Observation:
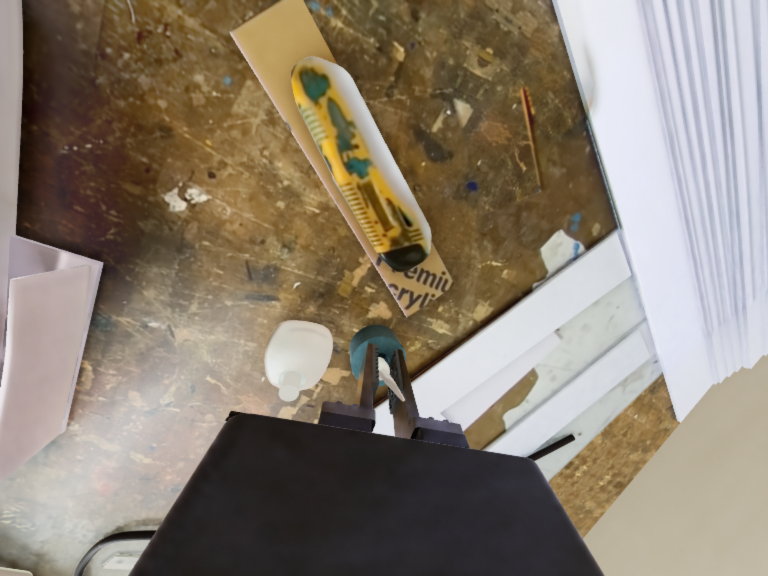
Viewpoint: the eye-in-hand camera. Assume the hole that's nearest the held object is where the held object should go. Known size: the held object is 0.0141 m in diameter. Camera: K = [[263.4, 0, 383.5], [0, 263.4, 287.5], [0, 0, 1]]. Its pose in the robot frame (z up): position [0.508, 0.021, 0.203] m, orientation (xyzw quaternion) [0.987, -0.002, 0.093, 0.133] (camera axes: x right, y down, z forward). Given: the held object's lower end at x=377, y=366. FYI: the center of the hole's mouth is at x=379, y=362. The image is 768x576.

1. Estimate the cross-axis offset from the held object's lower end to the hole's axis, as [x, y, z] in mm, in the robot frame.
[2.2, 0.0, 0.0]

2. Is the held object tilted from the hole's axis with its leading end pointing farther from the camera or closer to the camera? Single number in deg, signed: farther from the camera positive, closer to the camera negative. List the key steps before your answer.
Leading end at x=377, y=366
50 mm back along its center line: x=391, y=384
If it were straight, that would be at x=391, y=413
The difference has a component of 23.8 px closer to the camera
At about 1.43 px/mm, that's 23.8 / 1.43 = 16.6 mm
Its back end leans asin(16.6 / 50) = 19° that way, so its leading end points farther from the camera
So: 19

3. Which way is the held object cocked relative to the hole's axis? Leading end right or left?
left

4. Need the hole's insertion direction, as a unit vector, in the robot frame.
[0.00, 0.00, -1.00]
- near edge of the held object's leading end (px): x=374, y=357
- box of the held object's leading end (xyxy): [368, 356, 386, 375]
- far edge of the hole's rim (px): x=381, y=371
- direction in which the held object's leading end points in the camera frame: [-0.18, 0.09, 0.98]
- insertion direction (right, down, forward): [-0.18, -0.26, 0.95]
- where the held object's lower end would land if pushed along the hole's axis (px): x=376, y=362
